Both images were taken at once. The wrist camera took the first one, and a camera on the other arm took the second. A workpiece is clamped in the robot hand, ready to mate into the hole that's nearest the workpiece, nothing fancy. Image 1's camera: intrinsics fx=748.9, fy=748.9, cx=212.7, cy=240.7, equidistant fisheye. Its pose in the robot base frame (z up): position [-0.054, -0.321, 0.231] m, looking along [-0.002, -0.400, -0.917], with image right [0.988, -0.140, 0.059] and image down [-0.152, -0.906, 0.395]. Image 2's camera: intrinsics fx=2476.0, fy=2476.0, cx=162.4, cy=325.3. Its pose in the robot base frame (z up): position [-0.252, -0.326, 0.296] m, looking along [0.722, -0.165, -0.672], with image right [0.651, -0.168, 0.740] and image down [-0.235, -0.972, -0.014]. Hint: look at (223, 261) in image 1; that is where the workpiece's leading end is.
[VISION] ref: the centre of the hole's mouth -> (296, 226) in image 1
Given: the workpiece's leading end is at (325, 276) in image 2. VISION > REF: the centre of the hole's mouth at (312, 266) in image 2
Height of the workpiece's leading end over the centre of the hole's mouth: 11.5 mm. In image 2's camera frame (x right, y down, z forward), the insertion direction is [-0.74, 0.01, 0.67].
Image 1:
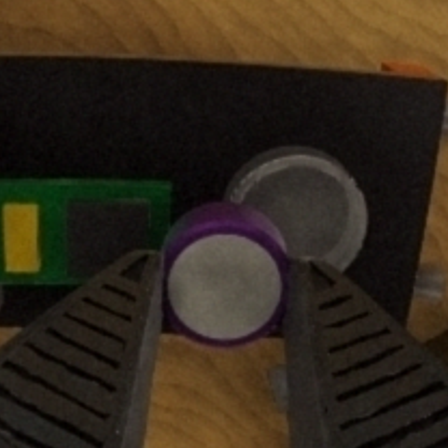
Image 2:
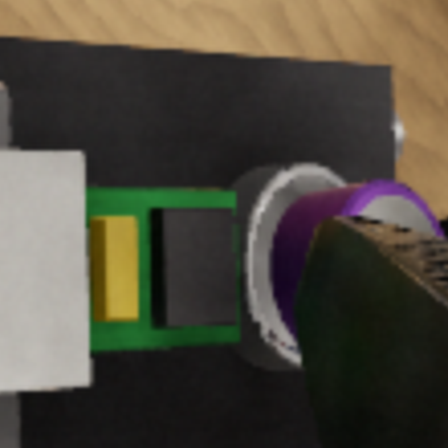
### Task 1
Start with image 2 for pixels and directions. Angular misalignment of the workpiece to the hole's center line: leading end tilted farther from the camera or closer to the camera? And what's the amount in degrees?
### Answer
4° farther
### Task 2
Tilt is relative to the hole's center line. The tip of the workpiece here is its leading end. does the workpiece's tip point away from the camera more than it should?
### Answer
yes
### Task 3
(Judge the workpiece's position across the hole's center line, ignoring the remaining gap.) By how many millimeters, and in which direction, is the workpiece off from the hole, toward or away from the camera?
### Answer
12.2 mm toward the camera
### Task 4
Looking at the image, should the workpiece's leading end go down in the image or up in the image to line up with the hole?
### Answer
up
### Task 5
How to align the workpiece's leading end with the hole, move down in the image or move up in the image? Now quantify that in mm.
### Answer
1.2 mm up
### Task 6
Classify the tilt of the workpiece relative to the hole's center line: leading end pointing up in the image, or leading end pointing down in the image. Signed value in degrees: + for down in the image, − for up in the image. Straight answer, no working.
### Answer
5
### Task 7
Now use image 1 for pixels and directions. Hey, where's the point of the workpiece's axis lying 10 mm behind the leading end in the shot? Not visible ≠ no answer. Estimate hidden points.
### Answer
(224, 288)
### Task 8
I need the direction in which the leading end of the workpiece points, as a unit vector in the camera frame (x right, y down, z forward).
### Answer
[0.01, -0.31, 0.95]
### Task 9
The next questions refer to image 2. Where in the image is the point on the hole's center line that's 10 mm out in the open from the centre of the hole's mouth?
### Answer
(384, 263)
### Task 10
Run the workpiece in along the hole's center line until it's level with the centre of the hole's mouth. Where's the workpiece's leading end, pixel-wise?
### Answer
(241, 279)
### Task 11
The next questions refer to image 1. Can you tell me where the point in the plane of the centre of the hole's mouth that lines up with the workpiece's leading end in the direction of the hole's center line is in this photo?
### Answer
(218, 230)
